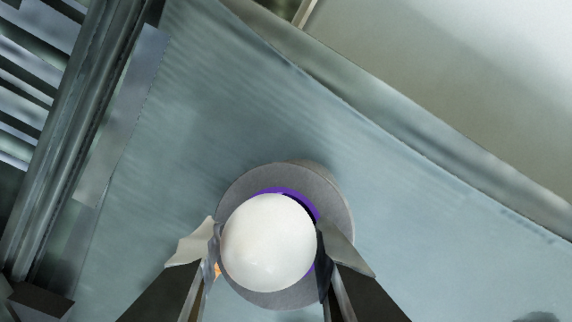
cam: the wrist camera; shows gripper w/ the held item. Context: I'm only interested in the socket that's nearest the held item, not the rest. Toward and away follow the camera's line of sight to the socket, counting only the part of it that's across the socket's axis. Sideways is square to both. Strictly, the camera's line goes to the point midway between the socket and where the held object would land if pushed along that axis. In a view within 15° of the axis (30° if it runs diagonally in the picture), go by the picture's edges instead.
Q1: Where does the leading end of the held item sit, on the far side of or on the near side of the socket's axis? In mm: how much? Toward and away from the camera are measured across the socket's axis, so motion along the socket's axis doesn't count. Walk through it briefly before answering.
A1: Leading end at (272, 239), socket at (277, 234)
Gap along the axis ≈ 16.4 mm
Pushed straight in, it lands at (282, 235)
Its miss has a component of 4.1 px to the near side
Scale that way ≈ 2.0 px/mm
Offset = 4.1 / 2.0 = 2.0 mm
Answer: 2.0 mm to the near side

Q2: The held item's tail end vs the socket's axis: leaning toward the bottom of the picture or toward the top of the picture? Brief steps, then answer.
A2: Leading end at (272, 239)
30 mm back along its center line: (246, 254)
If it were straight, that would be at (246, 249)
The difference has a component of 4.6 px toward the bottom of the picture
At about 3.08 px/mm, that's 4.6 / 3.08 = 1.5 mm
Its tail end leans asin(1.5 / 30) = 3° that way, so its leading end points toward the top of the picture
Answer: Down

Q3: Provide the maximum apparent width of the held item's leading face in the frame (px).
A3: 94

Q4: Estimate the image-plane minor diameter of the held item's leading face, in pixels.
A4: 86

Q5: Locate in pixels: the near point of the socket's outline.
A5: (316, 219)

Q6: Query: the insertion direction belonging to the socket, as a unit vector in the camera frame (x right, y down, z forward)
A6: [0.25, 0.13, 0.96]
